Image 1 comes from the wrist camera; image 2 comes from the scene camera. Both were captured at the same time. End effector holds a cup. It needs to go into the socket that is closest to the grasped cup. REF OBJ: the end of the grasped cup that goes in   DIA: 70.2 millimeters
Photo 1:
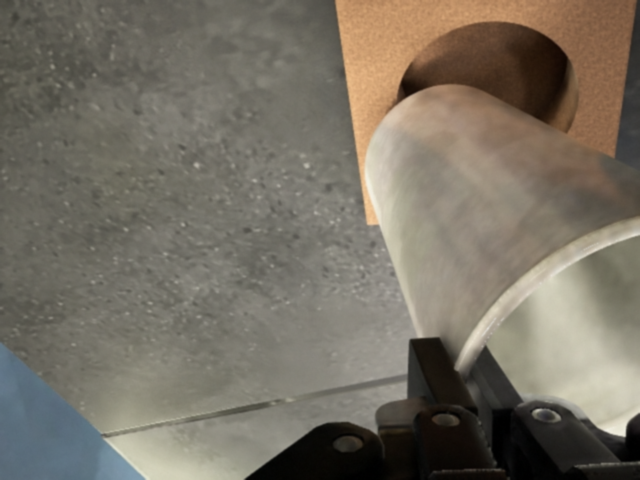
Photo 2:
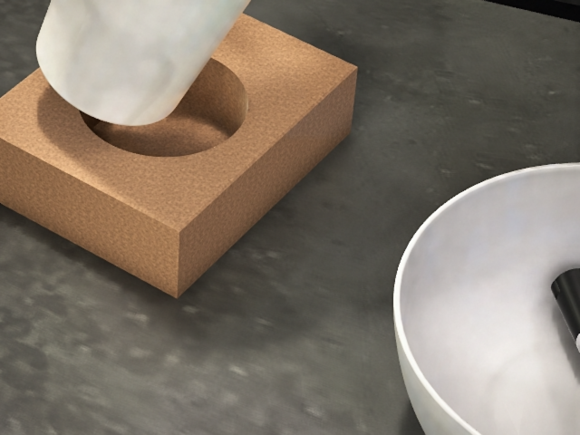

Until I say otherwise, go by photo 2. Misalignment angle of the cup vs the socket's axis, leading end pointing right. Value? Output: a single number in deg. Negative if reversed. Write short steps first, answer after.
Leading end at (107, 71)
30 mm back along its center line: (133, 22)
If it were straight, that would be at (107, 15)
The difference has a component of 26.0 px right
At about 2.42 px/mm, that's 26.0 / 2.42 = 10.7 mm
Its rear end leans asin(10.7 / 30) = 21° that way, so its leading end points left
Answer: -21
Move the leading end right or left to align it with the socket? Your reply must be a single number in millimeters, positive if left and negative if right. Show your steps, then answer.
Leading end at (107, 71), socket at (163, 100)
Gap along the axis ≈ 15.8 mm
Pushed straight in, it lands at (107, 100)
Its miss has a component of 56.1 px left
Scale that way ≈ 2.33 px/mm
Offset = 56.1 / 2.33 = 24.1 mm
Answer: -24.1
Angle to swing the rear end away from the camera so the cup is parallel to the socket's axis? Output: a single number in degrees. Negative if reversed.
3
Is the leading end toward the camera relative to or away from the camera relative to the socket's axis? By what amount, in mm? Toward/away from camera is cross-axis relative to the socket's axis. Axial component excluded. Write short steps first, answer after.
Photo 2: leading end at (107, 71), socket at (163, 100)
Photo 1: leading end at (440, 160), socket at (485, 106)
Let g be the gap along the axis, d the offset away from photo 2's camera, and s the offset to the right in photo 2
s ≈ -24.1 mm
In photo 2 it looks 11.4 mm out along the axis: 0.77 g + 0.64 d + 0.01 s = 11.4
In photo 1 it looks 19.5 mm out along the axis: 0.5 g - 0.73 d - 0.46 s = 19.5
Solving: g = 15.7 mm, d = -0.7 mm
Answer: 0.7 mm toward
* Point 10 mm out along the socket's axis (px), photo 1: (486, 119)
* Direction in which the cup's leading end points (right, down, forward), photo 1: [-0.16, -0.46, 0.87]
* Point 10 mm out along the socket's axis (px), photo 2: (163, 82)
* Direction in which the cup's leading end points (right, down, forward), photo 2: [-0.42, 0.64, 0.64]
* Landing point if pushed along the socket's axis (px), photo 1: (440, 139)
